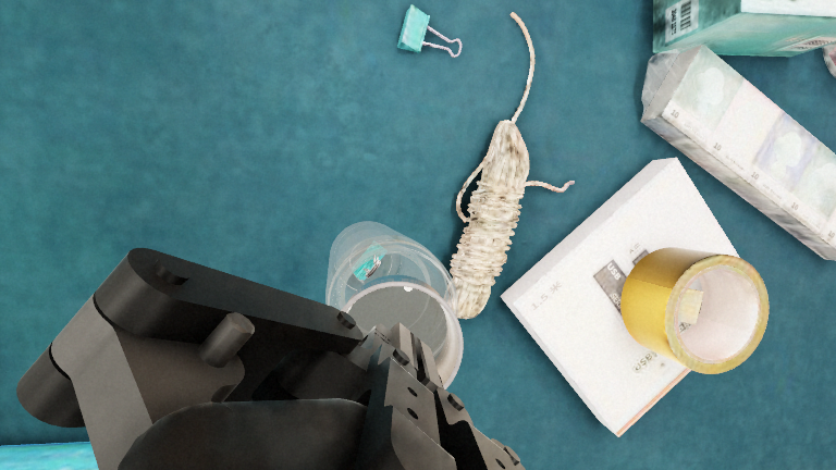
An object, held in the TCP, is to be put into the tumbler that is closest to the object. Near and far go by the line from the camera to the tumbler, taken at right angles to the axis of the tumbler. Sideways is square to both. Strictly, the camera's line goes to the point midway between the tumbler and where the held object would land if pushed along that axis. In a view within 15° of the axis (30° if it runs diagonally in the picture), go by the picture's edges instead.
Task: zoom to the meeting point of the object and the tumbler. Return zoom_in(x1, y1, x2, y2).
zoom_in(270, 170, 510, 410)
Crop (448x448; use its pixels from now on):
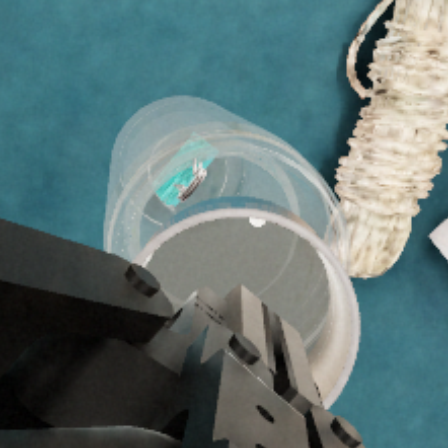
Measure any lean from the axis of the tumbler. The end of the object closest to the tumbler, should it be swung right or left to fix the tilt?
It should be swung left.
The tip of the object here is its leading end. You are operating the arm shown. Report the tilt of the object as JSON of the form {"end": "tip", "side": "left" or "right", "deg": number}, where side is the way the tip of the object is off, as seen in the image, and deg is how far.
{"end": "tip", "side": "right", "deg": 7}
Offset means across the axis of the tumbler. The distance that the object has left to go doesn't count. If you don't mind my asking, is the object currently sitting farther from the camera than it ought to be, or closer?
farther
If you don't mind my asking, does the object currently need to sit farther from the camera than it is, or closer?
closer
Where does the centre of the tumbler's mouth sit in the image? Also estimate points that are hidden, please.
(234, 262)
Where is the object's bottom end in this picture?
(235, 298)
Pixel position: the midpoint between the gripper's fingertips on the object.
(233, 358)
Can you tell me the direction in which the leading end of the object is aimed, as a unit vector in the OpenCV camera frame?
[-0.06, -0.09, 0.99]
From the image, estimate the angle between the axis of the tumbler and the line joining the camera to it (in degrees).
17 degrees
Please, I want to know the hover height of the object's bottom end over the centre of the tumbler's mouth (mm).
20 mm
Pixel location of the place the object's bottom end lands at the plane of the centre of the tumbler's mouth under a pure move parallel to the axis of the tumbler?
(224, 275)
